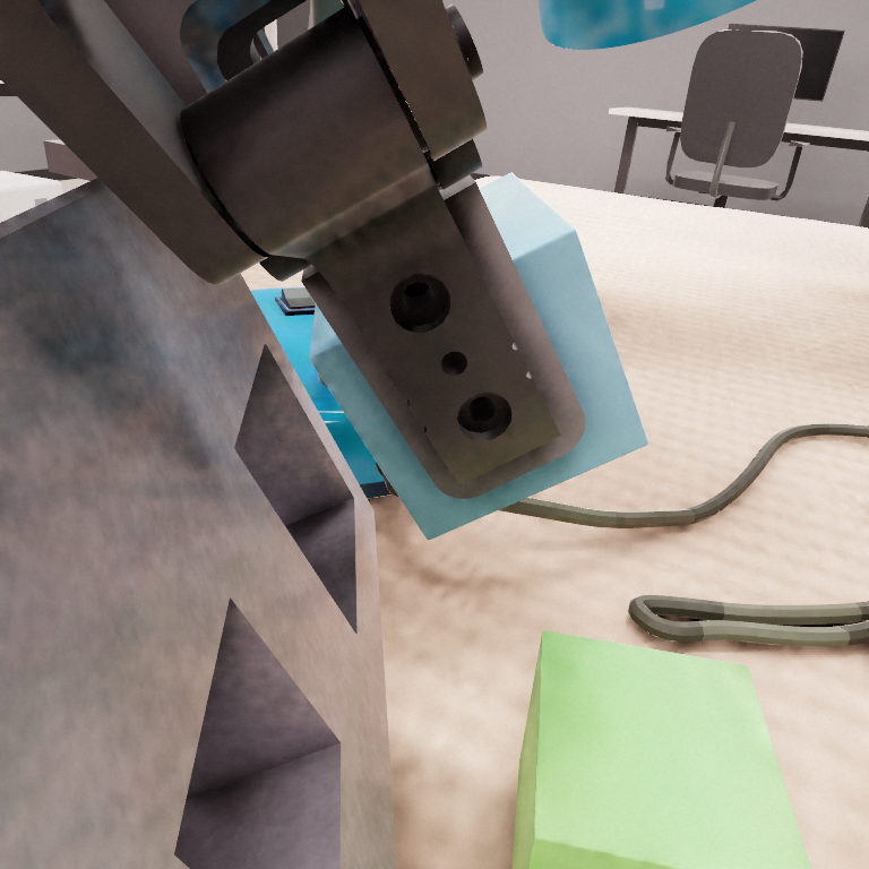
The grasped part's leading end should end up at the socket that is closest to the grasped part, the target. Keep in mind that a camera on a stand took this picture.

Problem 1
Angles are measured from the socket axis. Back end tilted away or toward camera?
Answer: toward

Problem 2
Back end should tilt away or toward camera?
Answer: away

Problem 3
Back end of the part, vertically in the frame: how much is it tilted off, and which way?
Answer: 3°, up

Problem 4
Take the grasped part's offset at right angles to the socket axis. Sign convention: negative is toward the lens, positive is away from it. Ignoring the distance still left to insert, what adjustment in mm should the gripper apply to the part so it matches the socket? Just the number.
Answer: 1.4

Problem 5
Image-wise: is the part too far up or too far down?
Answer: Too far up
